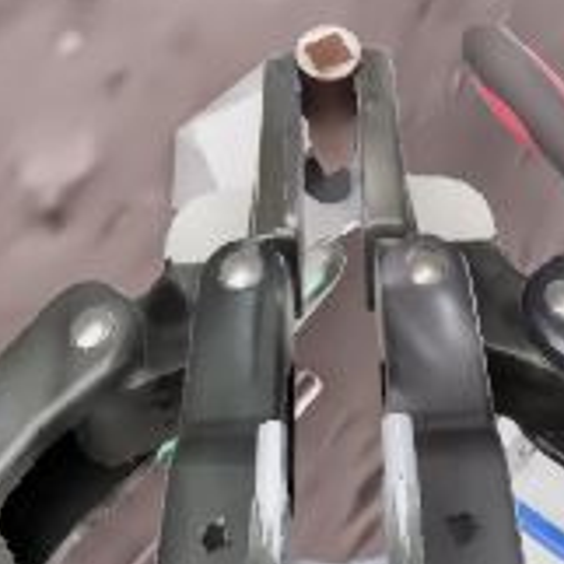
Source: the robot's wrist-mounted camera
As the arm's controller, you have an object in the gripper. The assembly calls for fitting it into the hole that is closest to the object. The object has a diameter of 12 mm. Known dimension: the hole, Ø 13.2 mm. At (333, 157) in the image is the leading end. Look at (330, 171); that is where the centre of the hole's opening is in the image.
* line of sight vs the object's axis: 30 degrees
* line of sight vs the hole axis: 9 degrees

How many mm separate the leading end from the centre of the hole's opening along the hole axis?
Hard to tell from nearly end-on: about 1 to 21 mm. A look from the side would settle it.
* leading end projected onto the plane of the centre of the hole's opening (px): (327, 168)
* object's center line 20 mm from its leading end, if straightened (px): (341, 139)

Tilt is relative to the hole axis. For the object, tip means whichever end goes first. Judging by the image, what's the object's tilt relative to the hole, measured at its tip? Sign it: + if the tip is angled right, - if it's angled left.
6°

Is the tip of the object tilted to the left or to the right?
The tip is tilted to the right.

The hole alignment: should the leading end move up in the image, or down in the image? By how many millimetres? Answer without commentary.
down, 0.6 mm

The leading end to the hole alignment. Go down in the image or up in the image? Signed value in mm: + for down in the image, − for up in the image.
0.6

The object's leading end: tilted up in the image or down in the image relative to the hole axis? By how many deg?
down, 22 degrees

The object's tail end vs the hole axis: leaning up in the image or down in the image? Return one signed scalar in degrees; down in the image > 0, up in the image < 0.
-22

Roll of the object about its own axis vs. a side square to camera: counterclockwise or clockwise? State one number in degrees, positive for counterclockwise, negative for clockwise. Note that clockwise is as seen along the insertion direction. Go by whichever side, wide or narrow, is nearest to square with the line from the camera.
25
